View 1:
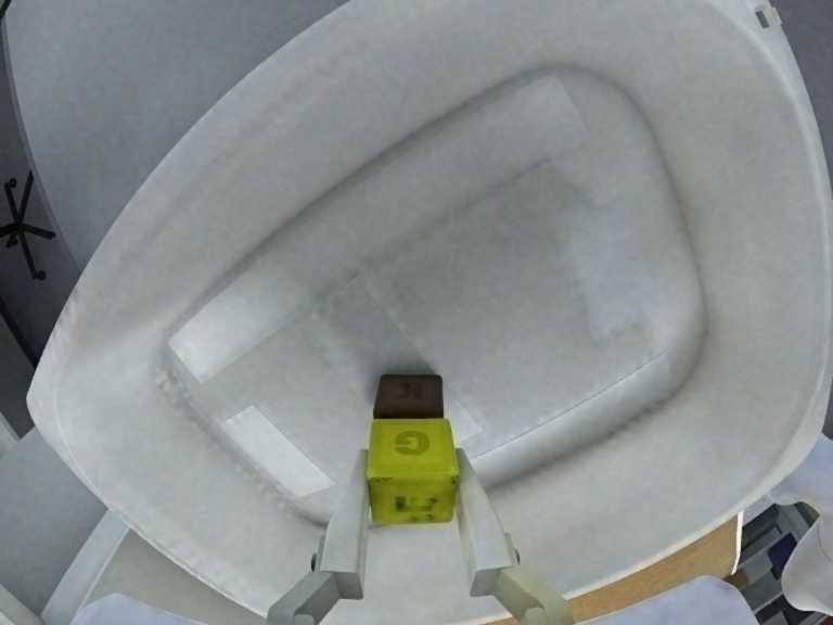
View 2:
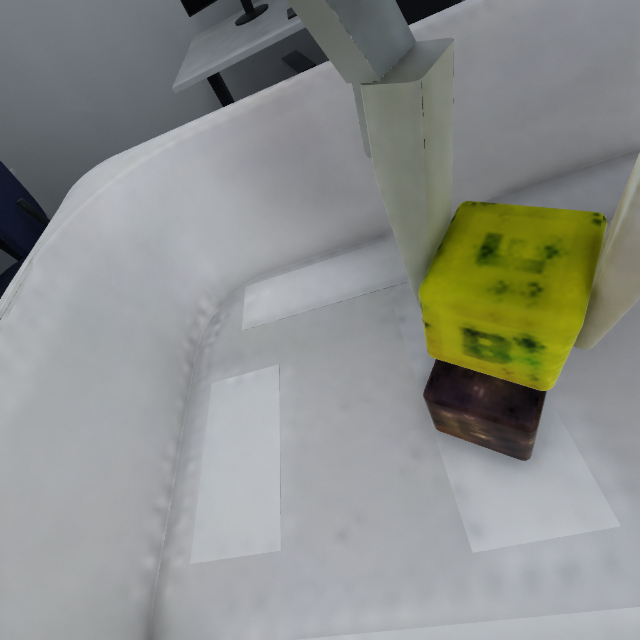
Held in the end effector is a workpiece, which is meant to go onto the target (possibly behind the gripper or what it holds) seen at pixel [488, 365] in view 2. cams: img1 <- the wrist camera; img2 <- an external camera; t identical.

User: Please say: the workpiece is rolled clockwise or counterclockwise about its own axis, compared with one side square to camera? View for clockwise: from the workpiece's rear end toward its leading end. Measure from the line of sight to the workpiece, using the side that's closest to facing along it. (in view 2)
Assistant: clockwise

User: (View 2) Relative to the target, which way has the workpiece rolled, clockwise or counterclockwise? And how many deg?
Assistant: clockwise, 1.2 degrees

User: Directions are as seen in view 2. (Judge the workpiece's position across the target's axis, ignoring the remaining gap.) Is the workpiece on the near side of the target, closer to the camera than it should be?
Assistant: No

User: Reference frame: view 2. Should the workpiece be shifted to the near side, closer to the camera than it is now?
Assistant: Yes

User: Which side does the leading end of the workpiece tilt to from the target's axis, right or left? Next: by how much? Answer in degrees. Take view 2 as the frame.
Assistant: left, 4.1 degrees

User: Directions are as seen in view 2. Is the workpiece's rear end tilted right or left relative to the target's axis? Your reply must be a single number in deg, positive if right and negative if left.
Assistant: 4.1
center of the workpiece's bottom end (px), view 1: (410, 444)
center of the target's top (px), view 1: (408, 438)
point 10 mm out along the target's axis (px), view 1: (407, 451)
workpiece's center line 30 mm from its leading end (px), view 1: (412, 491)
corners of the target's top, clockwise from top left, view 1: (373, 412), (442, 413), (440, 461), (377, 459)
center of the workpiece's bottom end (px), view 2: (499, 328)
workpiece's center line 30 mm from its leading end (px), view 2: (508, 267)
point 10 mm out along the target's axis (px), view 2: (487, 351)
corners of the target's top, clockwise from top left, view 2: (452, 315), (557, 334), (534, 430), (421, 395)
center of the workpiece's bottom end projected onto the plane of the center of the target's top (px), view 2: (499, 348)
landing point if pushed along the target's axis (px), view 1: (411, 427)

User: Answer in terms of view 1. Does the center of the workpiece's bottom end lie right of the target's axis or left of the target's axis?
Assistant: right

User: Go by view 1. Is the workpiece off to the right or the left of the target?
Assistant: It's off to the right.
